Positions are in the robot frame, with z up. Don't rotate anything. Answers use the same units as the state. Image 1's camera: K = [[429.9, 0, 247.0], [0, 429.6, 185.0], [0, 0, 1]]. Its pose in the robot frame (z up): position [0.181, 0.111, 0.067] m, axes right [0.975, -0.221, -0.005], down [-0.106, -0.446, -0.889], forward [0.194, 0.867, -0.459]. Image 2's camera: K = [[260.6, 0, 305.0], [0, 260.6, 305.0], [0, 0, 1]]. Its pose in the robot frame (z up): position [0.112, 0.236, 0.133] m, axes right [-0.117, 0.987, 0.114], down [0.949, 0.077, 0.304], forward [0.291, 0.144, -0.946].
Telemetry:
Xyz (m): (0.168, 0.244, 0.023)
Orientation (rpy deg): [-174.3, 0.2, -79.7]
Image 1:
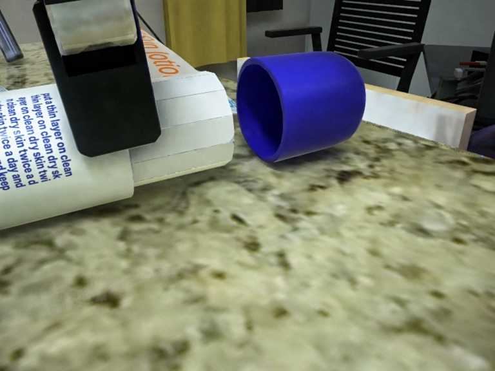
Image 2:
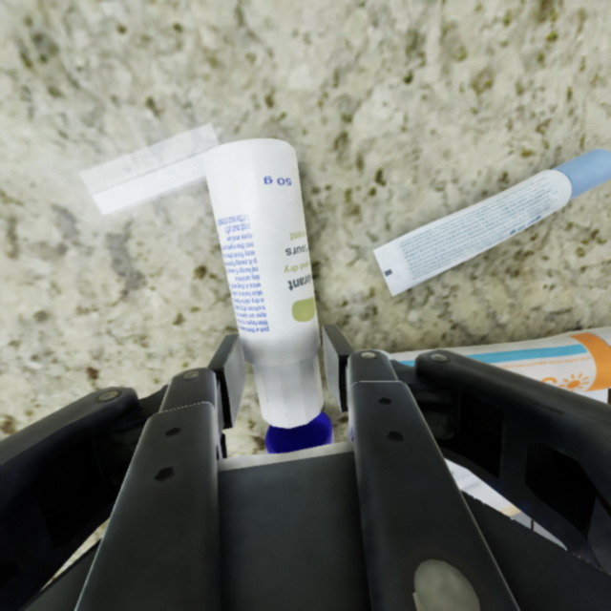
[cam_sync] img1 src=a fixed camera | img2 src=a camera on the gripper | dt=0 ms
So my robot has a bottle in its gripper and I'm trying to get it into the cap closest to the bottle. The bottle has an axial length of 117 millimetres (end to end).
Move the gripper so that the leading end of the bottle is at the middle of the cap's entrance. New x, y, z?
(0.185, 0.249, 0.023)
